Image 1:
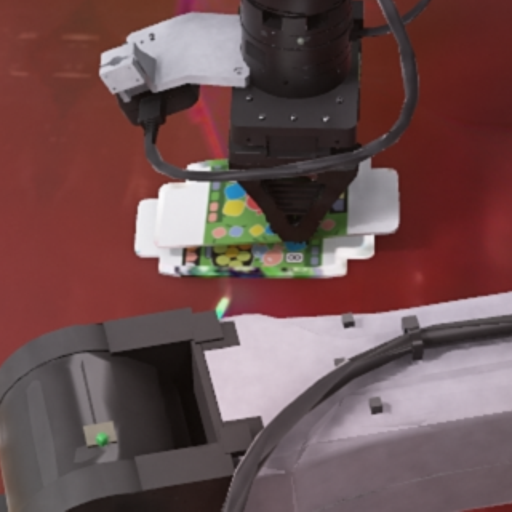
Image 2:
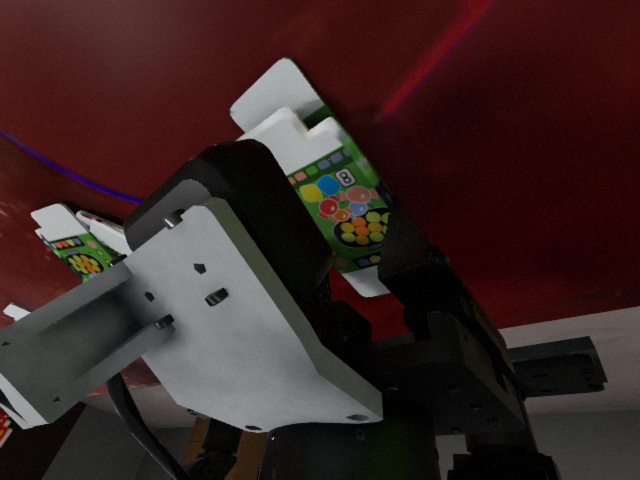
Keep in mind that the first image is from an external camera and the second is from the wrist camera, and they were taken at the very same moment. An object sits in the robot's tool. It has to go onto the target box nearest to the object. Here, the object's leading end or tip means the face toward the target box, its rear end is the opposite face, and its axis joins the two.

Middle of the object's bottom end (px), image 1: (276, 199)
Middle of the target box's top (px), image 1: (254, 235)
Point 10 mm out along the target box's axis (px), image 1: (253, 223)
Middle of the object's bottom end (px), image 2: (344, 217)
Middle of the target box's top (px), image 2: (325, 186)
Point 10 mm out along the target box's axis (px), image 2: (322, 196)
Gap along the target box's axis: 20.8 mm
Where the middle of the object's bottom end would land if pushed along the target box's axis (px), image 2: (347, 195)
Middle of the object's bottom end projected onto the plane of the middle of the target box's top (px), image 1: (277, 226)
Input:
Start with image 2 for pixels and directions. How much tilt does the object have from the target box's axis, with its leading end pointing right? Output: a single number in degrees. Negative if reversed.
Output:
8
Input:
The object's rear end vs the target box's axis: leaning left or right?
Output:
Left
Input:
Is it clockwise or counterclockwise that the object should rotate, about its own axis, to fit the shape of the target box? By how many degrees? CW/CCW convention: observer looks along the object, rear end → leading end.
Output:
Clockwise, 1 degree
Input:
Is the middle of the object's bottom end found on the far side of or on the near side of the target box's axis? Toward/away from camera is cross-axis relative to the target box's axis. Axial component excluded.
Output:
Far side
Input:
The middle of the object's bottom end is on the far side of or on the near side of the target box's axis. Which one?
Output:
Far side
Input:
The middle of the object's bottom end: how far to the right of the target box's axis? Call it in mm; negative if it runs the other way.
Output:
14.3
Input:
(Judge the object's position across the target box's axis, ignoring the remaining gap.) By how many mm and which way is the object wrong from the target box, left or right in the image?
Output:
14.3 mm right
